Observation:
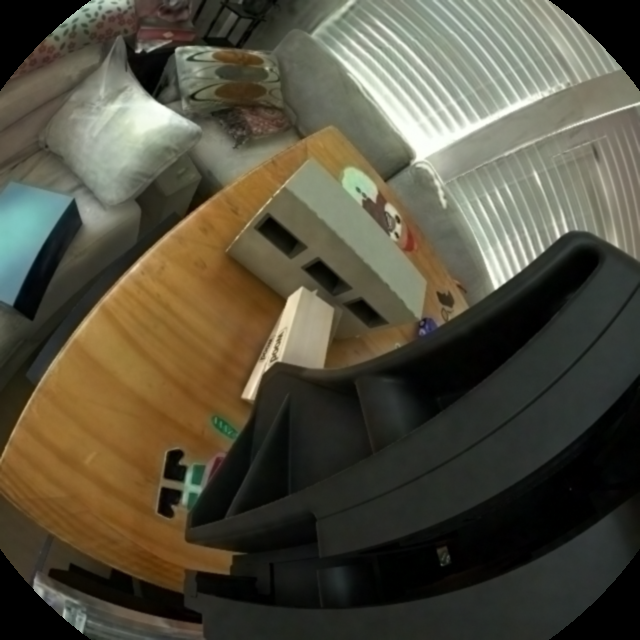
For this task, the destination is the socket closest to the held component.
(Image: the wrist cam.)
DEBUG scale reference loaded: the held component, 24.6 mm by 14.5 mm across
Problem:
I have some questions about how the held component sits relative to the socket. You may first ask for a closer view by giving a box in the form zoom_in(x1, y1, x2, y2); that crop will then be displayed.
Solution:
zoom_in(220, 210, 380, 370)
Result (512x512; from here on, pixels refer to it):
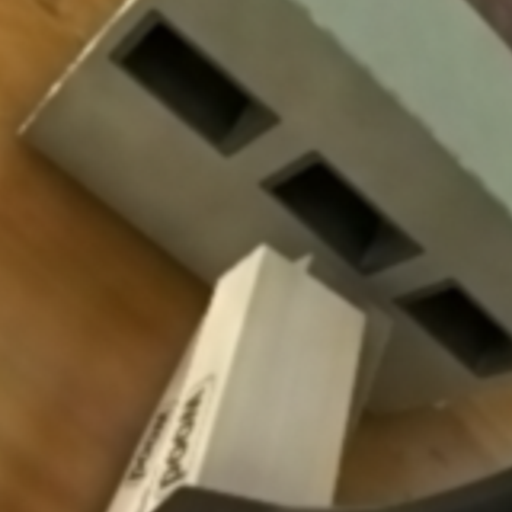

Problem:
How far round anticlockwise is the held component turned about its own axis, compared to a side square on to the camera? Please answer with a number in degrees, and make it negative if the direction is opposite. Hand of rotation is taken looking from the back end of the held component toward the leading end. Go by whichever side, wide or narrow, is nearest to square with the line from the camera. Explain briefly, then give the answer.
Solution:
Across its leading end, its midline runs from (240, 260) to (343, 330)
Square to the camera, that would run from (228, 279) to (357, 312)
So it's rolled about 29° clockwise
So: -29

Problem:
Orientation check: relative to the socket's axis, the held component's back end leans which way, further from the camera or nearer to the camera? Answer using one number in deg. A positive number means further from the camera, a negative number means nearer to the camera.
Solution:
-9

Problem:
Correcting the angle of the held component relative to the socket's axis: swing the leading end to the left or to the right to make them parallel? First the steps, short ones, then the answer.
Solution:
Leading end at (293, 296)
30 mm back along its center line: (258, 431)
If it were straight, that would be at (228, 434)
The difference has a component of 26.3 px to the right
At about 6.06 px/mm, that's 26.3 / 6.06 = 4.3 mm
Its back end leans asin(4.3 / 30) = 8° that way, so its leading end points to the left
So: right

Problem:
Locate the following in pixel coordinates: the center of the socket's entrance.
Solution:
(341, 217)

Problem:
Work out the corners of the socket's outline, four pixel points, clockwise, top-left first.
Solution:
(270, 189), (319, 160), (412, 246), (360, 268)

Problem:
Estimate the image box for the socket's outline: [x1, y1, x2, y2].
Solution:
[270, 160, 412, 268]

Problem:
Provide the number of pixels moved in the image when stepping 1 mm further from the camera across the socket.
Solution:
3.1

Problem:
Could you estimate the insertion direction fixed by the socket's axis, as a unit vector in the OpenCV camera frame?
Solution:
[0.35, -0.80, 0.49]

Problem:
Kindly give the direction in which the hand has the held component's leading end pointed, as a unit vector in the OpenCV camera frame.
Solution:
[0.17, -0.77, 0.61]

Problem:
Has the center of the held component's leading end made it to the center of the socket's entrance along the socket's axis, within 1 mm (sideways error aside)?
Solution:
no

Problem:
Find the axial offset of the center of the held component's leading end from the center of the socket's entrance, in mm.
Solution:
21.2 mm

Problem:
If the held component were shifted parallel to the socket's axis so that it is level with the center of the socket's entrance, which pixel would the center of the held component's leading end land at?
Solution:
(332, 214)
